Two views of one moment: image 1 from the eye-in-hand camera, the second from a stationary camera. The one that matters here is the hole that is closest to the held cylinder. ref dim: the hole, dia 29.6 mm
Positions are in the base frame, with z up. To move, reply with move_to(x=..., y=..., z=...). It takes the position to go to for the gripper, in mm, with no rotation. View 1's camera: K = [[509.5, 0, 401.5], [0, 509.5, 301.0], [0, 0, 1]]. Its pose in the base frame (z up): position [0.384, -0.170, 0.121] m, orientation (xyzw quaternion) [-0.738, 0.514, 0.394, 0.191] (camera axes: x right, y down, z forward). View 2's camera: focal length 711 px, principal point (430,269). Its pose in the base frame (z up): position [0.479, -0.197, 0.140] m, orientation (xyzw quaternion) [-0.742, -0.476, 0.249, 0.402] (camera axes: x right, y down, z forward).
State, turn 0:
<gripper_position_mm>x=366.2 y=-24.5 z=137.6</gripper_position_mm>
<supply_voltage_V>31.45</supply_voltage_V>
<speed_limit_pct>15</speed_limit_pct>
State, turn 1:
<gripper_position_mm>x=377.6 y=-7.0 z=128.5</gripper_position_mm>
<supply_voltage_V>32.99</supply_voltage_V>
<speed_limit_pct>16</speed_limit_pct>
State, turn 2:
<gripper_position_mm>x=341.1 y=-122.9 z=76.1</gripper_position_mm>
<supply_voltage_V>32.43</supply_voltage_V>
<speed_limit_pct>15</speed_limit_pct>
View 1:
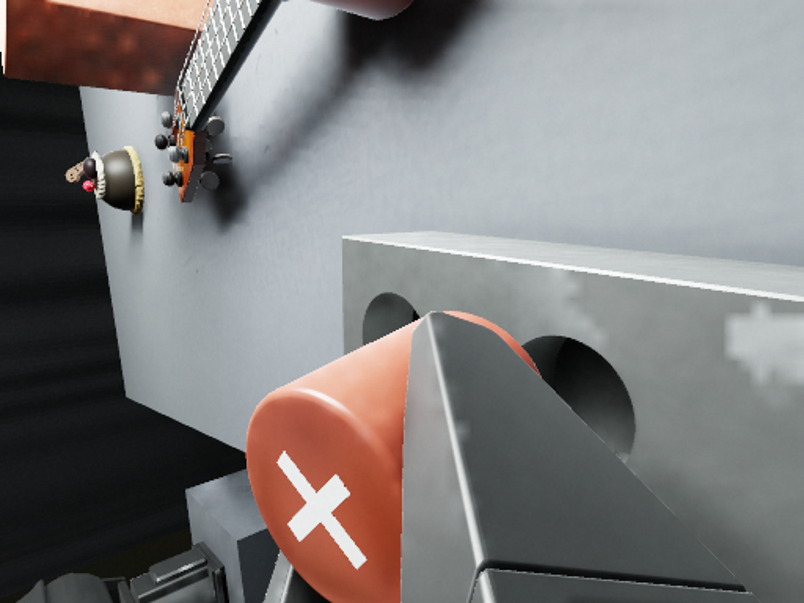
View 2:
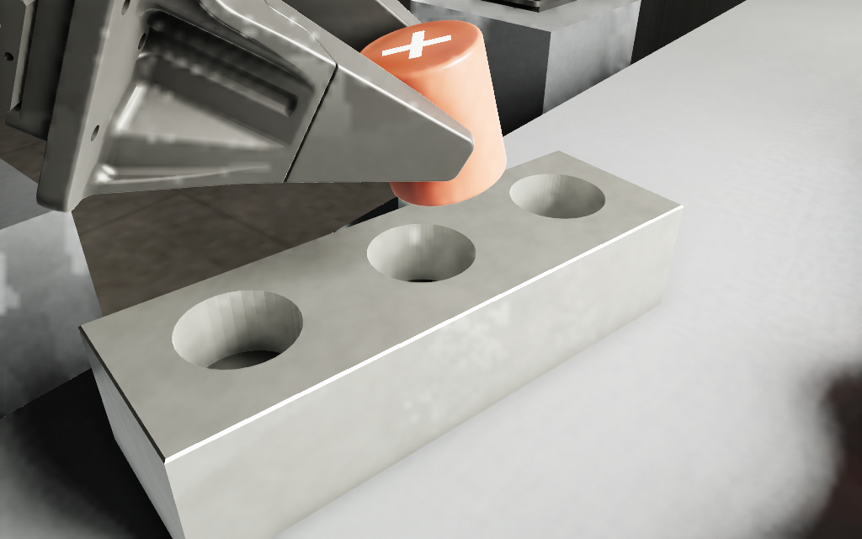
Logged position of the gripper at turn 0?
x=366.2 y=-24.5 z=137.6
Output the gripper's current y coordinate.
-122.9
